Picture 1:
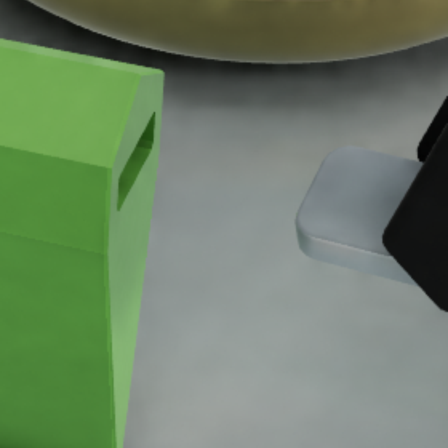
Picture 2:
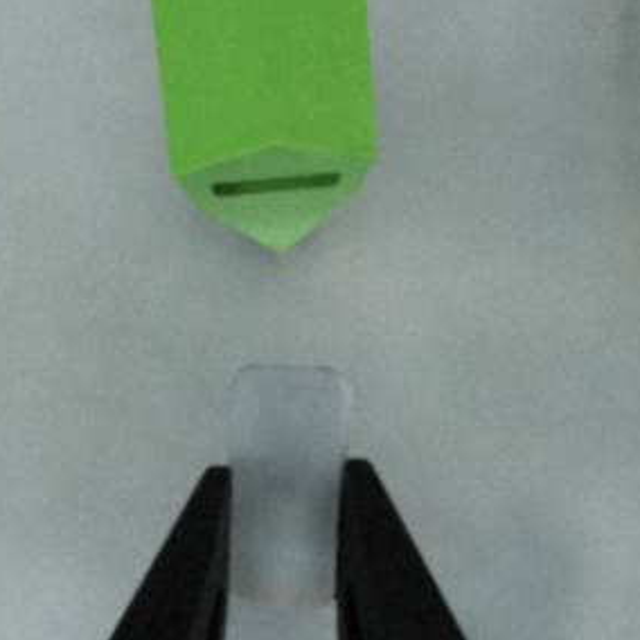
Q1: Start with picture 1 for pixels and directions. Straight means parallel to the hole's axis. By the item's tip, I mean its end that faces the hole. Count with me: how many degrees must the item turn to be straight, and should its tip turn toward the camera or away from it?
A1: 8 degrees, toward the camera.
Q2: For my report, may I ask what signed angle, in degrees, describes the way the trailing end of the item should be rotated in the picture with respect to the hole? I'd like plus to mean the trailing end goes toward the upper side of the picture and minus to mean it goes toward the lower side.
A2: +2°
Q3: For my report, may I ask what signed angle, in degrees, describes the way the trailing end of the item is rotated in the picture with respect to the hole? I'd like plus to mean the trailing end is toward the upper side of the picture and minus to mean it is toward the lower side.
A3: -2°
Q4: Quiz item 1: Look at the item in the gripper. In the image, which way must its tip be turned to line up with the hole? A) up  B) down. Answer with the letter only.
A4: B
